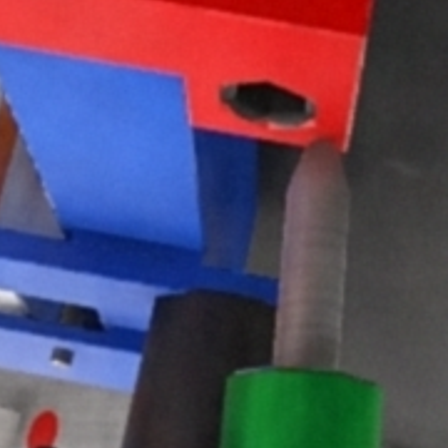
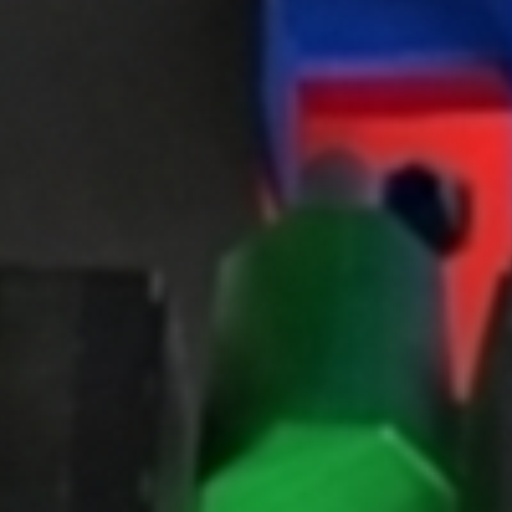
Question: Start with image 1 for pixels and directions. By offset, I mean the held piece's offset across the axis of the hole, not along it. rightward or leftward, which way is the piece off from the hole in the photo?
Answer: rightward
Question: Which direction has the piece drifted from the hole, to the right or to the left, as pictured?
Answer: It has drifted to the right.
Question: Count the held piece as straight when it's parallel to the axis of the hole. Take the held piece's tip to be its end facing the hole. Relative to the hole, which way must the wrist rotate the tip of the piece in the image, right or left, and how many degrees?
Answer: Right, 6 degrees
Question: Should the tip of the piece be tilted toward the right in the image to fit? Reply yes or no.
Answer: yes
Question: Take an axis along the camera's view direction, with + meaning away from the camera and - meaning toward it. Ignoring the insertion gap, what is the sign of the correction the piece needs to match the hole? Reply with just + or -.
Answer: -
